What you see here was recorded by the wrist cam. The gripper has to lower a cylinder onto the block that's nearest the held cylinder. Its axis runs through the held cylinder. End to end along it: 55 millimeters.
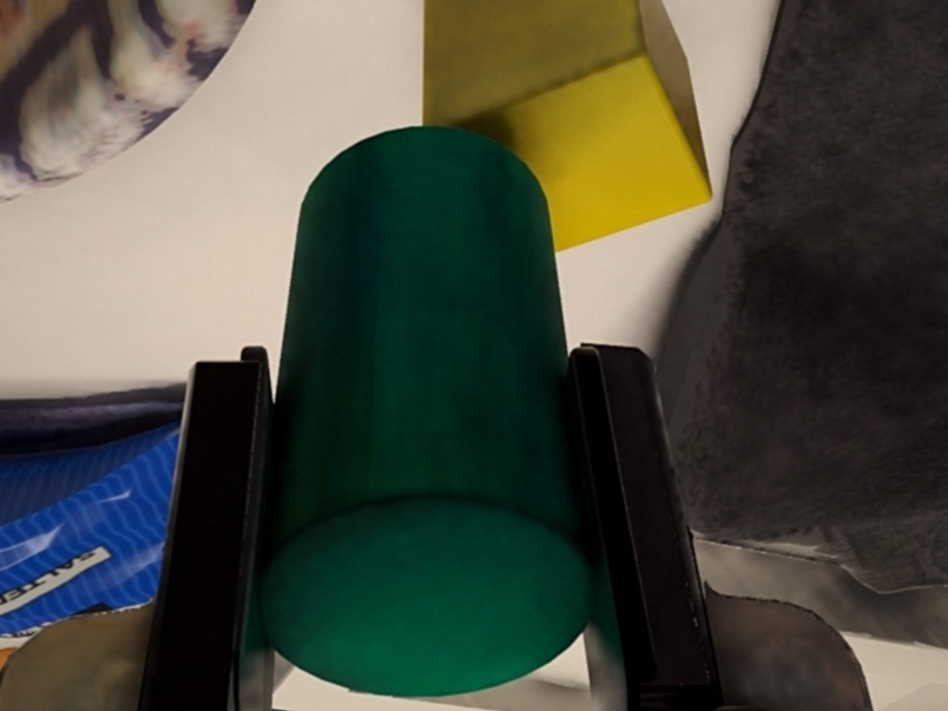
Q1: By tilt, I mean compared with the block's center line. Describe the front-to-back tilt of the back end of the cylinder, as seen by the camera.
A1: Leaning toward the camera
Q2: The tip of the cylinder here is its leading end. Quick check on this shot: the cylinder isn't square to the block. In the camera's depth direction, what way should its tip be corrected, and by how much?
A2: Toward the camera, 10.0°
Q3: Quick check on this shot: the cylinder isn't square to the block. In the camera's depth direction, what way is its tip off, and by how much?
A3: Away from the camera, 10.0°
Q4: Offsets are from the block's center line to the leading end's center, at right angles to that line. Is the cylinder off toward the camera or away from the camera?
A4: toward the camera
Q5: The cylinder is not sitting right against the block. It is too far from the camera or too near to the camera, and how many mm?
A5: Too near to the camera, by 3.3 mm.
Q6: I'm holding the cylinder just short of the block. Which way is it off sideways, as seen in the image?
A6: Left.
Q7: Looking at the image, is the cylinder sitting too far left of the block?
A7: Yes
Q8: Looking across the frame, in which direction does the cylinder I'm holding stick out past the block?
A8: To the left.
